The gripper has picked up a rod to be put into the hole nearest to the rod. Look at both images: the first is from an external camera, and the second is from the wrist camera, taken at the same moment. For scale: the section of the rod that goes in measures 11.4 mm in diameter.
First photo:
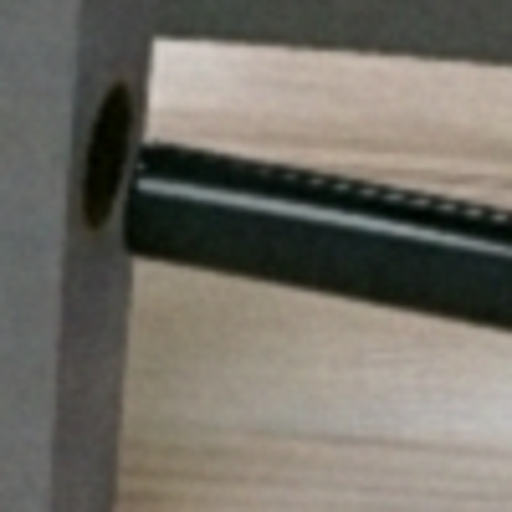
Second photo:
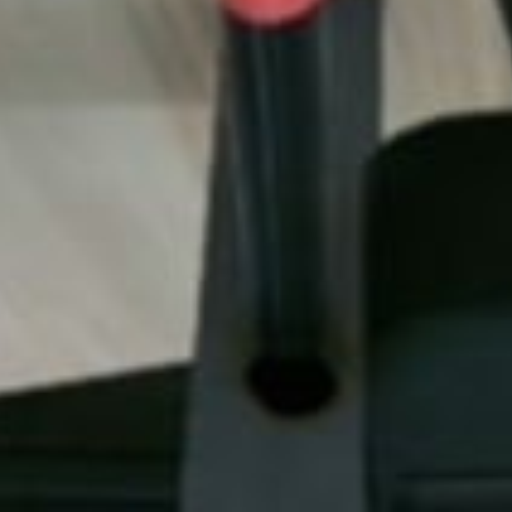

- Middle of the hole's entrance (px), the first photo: [108, 156]
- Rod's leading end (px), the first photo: [131, 196]
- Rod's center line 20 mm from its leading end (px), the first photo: [339, 237]
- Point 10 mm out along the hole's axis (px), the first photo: [211, 176]
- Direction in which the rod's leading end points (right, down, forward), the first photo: [-0.98, -0.20, 0.08]
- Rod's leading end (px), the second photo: [293, 317]
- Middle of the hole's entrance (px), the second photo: [294, 356]
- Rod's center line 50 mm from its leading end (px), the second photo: [280, 118]
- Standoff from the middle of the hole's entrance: 2.4 mm
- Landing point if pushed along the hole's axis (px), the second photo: [292, 324]
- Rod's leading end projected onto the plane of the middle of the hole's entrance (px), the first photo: [106, 191]
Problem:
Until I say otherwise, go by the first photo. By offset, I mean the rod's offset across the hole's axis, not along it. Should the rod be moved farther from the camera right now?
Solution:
No
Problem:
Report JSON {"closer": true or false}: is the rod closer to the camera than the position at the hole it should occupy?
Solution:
{"closer": false}
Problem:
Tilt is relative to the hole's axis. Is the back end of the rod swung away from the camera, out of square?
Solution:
Yes
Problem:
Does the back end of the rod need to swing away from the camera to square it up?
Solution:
No
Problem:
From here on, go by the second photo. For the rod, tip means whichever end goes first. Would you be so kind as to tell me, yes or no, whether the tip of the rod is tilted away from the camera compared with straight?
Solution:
No
